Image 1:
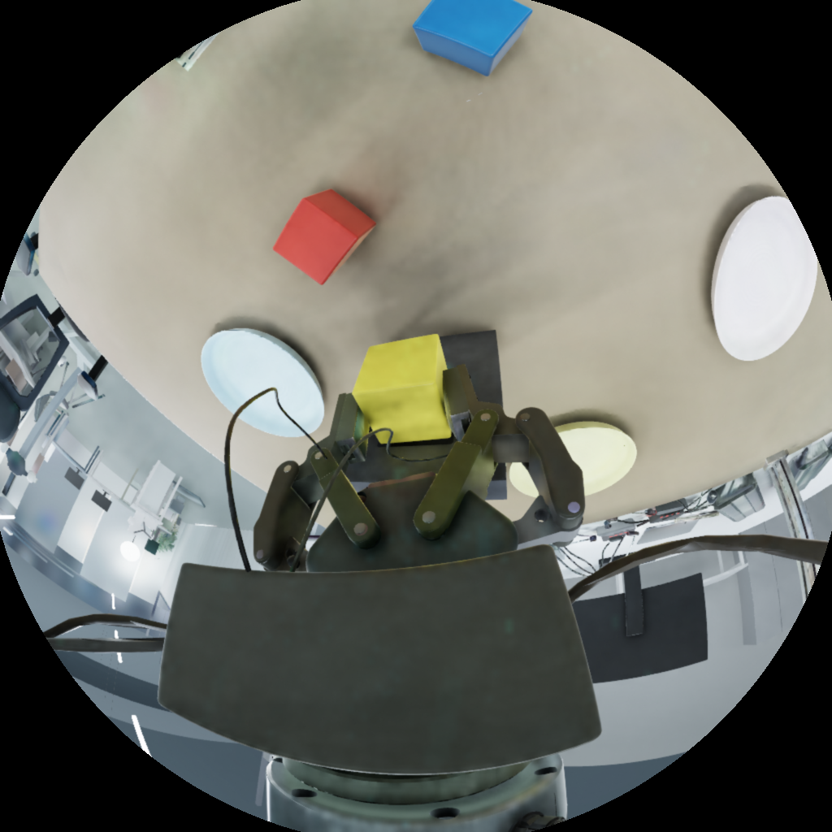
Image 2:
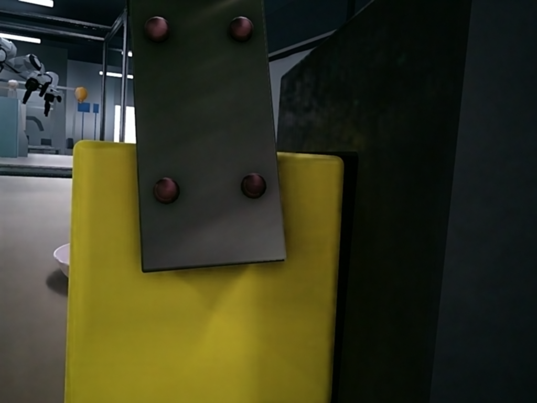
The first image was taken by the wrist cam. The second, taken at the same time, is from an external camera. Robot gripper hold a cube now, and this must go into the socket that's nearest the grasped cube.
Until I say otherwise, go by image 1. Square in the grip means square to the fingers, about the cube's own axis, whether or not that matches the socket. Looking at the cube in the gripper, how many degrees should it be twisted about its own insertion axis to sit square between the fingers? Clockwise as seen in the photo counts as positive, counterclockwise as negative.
-10°
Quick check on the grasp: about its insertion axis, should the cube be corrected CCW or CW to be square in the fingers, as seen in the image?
CCW
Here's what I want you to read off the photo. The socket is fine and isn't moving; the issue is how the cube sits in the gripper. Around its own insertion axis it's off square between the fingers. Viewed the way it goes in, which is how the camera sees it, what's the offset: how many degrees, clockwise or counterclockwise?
10 degrees clockwise
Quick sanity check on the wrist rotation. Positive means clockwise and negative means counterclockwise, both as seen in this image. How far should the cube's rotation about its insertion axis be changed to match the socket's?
3°
